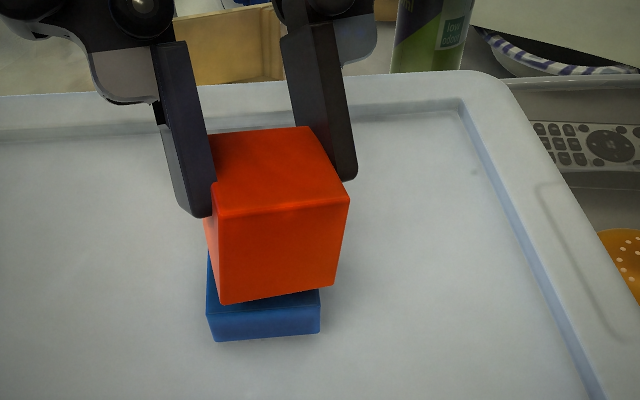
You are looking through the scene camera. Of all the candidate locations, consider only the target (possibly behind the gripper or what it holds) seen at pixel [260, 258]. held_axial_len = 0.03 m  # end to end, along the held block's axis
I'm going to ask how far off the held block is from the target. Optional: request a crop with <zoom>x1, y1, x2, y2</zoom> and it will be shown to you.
<zoom>120, 70, 420, 370</zoom>
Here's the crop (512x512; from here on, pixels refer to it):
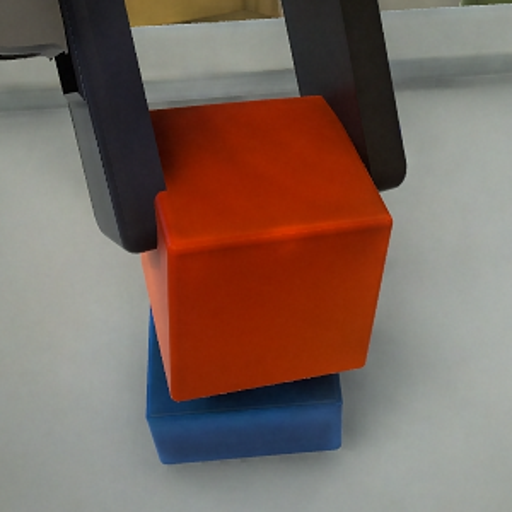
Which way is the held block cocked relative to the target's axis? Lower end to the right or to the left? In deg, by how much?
7 degrees left
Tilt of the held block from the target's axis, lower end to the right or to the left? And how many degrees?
7 degrees left
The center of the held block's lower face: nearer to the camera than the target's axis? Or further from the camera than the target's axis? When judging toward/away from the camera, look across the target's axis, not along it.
nearer
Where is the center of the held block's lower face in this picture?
(248, 313)
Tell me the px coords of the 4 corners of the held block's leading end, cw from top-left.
(140, 261), (311, 238), (367, 370), (171, 406)
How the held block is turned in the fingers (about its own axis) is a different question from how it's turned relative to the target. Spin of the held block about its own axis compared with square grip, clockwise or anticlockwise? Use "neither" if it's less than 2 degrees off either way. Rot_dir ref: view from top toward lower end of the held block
clockwise
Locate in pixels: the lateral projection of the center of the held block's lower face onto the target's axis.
(237, 299)
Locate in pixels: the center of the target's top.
(240, 321)
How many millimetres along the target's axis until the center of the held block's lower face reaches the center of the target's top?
6 mm
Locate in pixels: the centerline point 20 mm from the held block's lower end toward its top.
(254, 216)
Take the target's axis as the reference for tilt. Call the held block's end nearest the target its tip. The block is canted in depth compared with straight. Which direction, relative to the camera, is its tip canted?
Toward the camera
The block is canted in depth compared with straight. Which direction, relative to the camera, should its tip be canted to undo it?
Away from the camera
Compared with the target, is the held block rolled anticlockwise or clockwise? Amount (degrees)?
11 degrees anticlockwise
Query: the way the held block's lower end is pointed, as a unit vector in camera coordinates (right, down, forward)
[-0.11, 0.75, 0.65]
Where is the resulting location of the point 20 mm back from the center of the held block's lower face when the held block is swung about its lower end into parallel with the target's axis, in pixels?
(239, 230)
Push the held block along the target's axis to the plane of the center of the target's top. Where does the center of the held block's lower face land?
(251, 335)
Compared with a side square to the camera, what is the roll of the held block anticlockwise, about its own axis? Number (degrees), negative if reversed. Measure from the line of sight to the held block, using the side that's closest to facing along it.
16
